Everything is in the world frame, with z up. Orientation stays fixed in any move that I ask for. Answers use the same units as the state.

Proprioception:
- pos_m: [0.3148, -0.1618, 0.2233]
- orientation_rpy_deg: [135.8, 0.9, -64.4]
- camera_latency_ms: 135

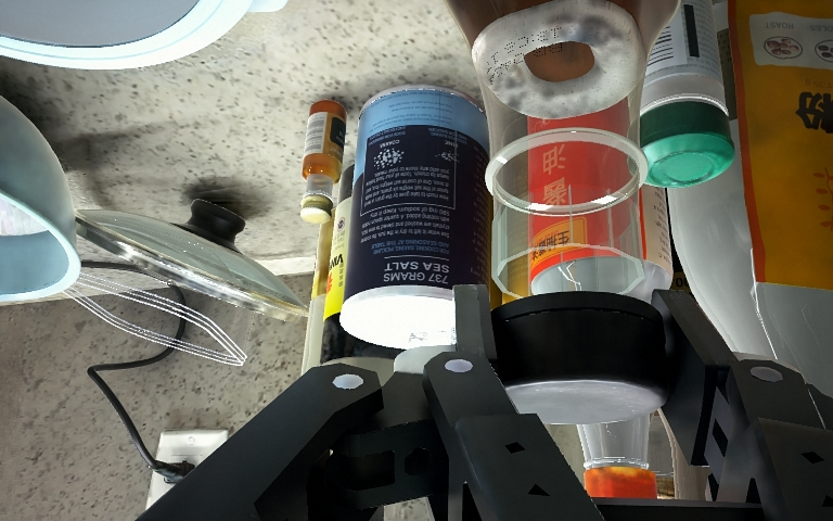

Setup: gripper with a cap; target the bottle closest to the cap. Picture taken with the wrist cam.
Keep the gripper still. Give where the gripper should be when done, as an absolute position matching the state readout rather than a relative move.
[0.3148, -0.1618, 0.2233]

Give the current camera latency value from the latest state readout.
135 ms
